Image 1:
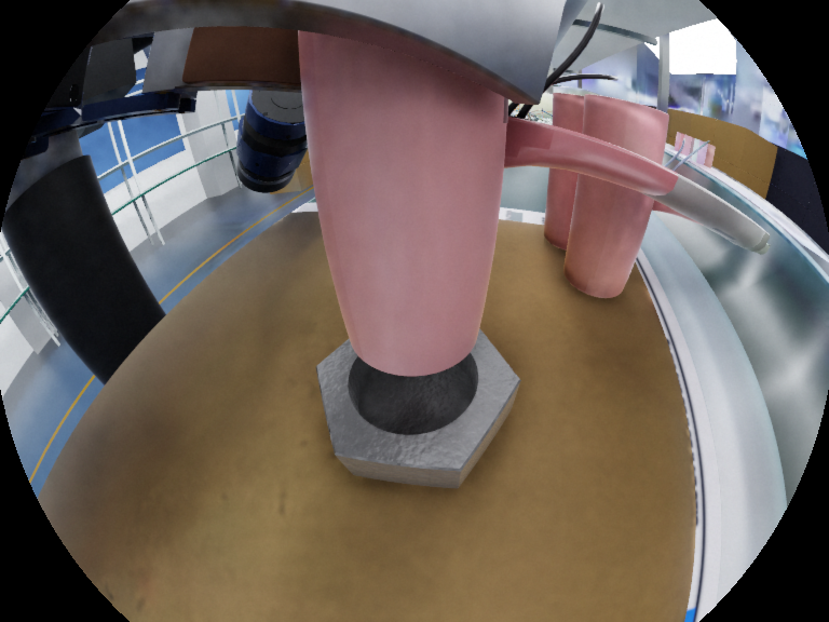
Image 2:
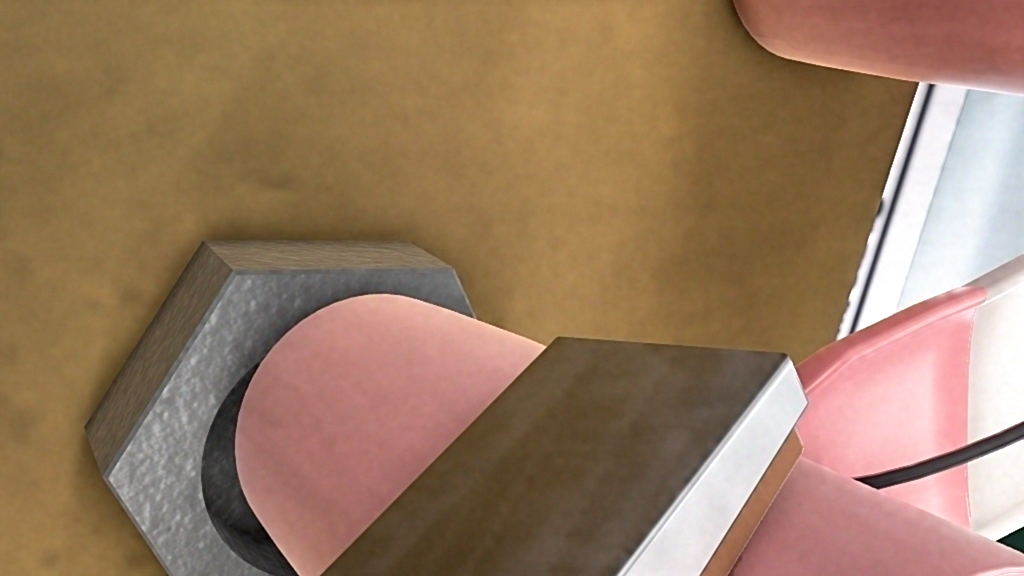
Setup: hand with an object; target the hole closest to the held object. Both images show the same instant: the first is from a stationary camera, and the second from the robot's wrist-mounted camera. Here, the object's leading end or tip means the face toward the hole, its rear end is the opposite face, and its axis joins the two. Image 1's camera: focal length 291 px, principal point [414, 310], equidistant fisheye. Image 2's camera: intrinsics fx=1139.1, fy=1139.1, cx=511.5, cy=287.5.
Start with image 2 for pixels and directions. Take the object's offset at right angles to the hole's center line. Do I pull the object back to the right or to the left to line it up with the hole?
left

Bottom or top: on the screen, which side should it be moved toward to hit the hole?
bottom

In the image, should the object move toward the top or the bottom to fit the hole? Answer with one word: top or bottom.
bottom

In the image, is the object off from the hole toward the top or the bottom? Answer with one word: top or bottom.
top

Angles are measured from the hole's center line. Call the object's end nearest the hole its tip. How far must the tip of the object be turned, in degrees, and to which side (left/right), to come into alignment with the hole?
4 degrees, right

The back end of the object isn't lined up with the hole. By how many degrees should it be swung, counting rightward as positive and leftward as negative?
-4°

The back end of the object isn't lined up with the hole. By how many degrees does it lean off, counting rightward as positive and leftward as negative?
+4°

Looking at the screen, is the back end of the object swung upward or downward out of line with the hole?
upward

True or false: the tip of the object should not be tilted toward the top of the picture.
False

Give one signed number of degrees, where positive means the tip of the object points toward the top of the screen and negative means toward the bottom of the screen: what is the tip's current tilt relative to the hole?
-3
